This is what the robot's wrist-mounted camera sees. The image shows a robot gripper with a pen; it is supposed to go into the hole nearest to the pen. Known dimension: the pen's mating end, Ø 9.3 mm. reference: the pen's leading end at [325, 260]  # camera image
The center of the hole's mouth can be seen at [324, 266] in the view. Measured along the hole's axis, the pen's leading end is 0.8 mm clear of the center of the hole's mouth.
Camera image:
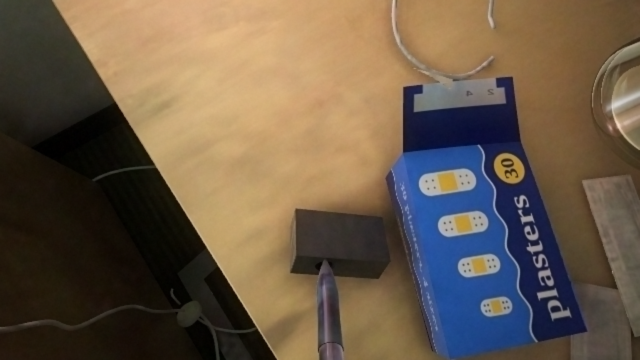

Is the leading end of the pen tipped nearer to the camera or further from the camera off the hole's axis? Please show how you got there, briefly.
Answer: If it were straight, the pen would be seen about 60° from end-on
It's seen about 42° from end-on
Its tail end leans 60 - 42 = 18° nearer to the camera, so its leading end points further from the camera
=> Further

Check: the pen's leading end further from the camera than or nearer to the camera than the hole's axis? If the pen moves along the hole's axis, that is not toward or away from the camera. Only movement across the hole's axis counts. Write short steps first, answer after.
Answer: Leading end at [325, 260], hole at [324, 266]
Gap along the axis ≈ 0.8 mm
Pushed straight in, it lands at [325, 259]
Its miss has a component of 7.2 px nearer to the camera
Scale that way ≈ 1.02 px/mm
Offset = 7.2 / 1.02 = 7.1 mm
=> Nearer

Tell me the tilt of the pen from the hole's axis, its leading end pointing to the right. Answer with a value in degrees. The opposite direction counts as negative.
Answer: 0
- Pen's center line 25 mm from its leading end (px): [327, 299]
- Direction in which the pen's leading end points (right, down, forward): [-0.03, -0.52, 0.85]
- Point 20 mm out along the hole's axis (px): [327, 303]
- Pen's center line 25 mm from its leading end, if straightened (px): [328, 309]
